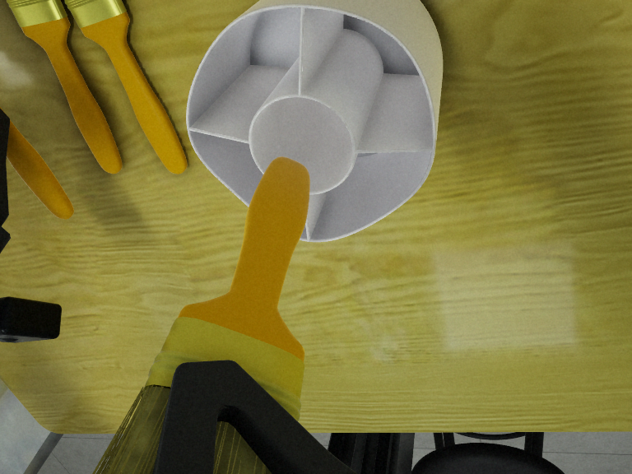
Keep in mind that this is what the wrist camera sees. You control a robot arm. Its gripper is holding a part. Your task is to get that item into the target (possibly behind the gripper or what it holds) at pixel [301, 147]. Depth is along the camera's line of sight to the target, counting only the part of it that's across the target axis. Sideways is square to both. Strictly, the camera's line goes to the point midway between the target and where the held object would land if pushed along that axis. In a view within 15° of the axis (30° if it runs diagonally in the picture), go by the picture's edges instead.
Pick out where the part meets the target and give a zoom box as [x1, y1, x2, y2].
[230, 10, 420, 200]
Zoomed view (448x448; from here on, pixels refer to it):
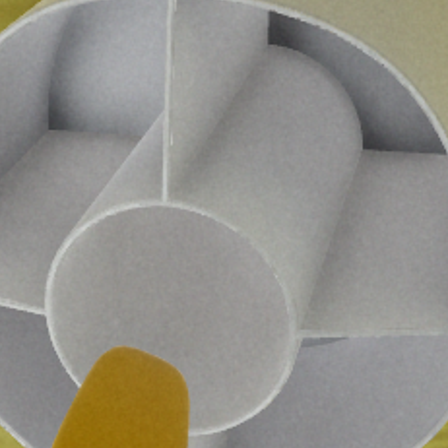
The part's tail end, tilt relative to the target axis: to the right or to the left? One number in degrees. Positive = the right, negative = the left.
5
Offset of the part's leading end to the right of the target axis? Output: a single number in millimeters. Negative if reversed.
-0.3
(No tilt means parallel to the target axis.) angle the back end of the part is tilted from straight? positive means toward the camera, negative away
+7°
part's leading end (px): [146, 363]
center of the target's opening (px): [168, 325]
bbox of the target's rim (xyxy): [51, 207, 289, 431]
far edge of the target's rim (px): [120, 415]
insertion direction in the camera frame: [0.22, -0.57, 0.79]
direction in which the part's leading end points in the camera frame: [0.08, -0.53, 0.84]
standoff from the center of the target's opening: 16.4 mm
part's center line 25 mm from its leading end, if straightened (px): [110, 431]
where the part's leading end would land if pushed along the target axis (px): [167, 324]
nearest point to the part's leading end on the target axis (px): [148, 364]
